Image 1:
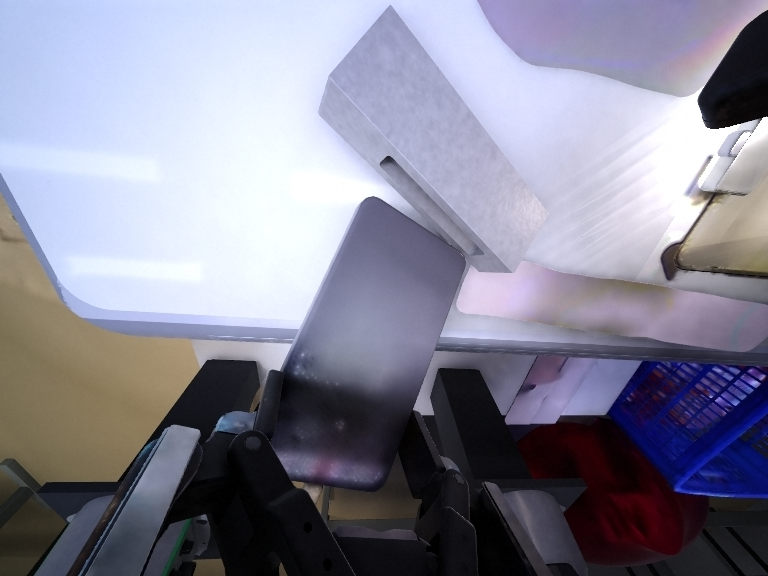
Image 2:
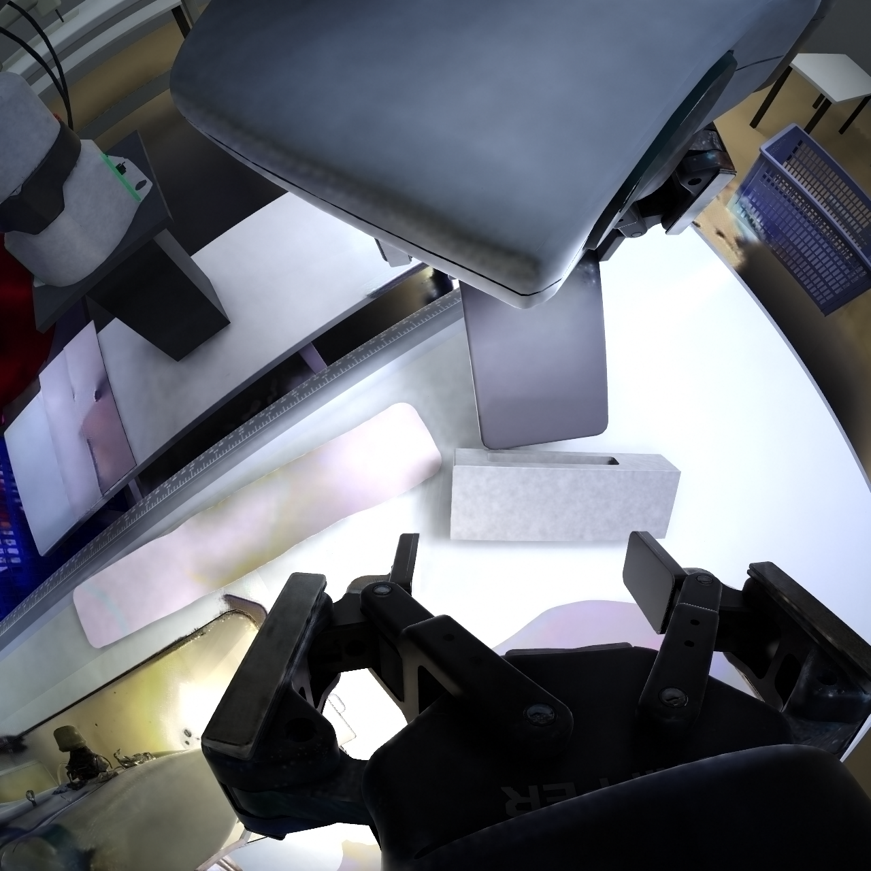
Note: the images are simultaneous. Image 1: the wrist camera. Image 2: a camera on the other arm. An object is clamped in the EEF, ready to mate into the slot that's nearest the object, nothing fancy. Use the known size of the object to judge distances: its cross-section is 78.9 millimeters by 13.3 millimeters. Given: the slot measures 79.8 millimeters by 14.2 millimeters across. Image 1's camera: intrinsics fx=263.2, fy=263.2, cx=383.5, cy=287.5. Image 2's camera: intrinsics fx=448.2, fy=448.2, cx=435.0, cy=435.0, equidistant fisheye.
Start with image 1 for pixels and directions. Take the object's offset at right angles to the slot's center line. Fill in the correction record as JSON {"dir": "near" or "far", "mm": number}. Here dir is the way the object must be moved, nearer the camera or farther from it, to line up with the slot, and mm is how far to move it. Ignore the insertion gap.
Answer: {"dir": "near", "mm": 14.8}
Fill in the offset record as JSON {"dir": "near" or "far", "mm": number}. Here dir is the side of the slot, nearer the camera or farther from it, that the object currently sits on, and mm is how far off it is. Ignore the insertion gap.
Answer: {"dir": "far", "mm": 14.8}
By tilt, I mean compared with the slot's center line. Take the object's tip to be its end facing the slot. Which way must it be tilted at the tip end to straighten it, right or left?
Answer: right
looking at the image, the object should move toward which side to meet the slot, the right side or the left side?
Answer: the right side
